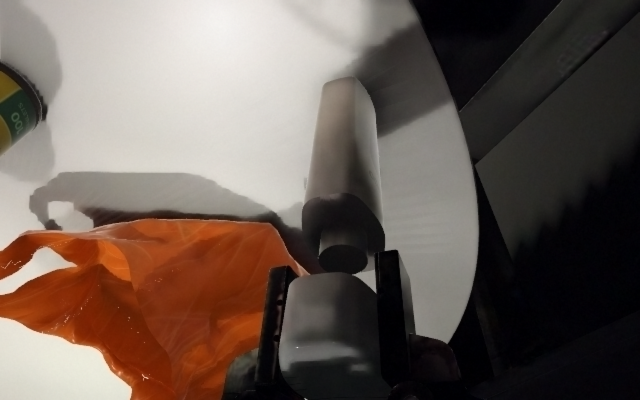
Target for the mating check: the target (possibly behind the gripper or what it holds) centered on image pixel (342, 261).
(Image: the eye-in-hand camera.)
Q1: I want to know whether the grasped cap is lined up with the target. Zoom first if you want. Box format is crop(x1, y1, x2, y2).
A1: crop(190, 150, 440, 400)
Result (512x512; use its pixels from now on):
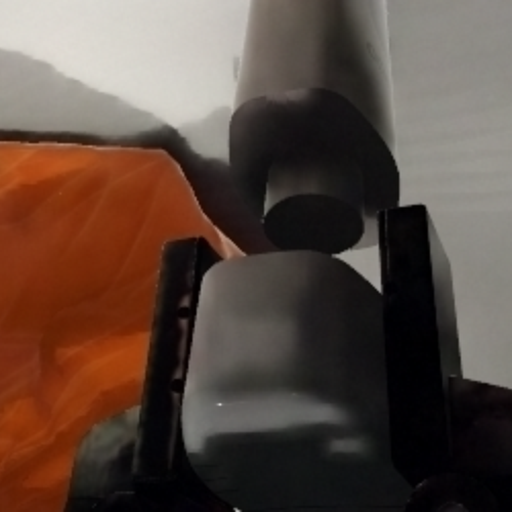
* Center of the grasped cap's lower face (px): (308, 339)
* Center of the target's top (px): (313, 227)
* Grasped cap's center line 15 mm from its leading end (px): (302, 433)
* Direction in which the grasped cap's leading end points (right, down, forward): [0.09, -0.68, 0.73]
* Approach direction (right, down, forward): [0.08, -0.67, 0.74]
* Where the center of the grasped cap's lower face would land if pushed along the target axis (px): (314, 222)
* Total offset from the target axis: 1.6 mm
